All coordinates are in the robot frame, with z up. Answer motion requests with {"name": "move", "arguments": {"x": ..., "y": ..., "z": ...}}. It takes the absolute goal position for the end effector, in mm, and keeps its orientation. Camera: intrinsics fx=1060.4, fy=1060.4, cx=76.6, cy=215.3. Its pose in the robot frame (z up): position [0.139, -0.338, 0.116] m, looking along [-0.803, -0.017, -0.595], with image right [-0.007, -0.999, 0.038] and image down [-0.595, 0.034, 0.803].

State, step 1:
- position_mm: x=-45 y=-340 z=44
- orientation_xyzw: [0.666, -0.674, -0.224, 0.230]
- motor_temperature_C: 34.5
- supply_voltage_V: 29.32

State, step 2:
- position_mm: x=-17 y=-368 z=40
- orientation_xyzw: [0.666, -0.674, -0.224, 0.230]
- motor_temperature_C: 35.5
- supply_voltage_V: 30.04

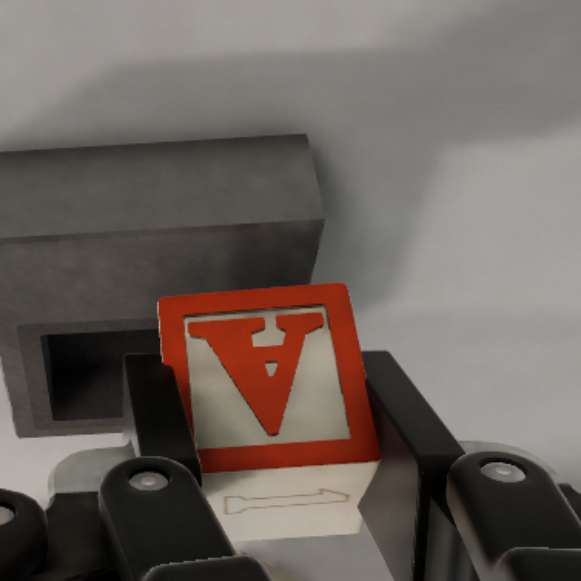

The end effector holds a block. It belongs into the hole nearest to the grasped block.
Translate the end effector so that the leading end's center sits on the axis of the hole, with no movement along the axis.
{"name": "move", "arguments": {"x": -45, "y": -351, "z": 40}}
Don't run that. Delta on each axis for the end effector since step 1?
x=28 y=-28 z=-4
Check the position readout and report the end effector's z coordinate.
40
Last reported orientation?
[0.666, -0.674, -0.224, 0.230]
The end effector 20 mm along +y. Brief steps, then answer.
Now at x=-17 y=-368 z=40
Move by x=0 y=20 z=0
x: -17 + 0 = -17
y: -368 + 20 = -348
z: 40 + 0 = 40
Final answer: {"name": "move", "arguments": {"x": -17, "y": -348, "z": 40}}
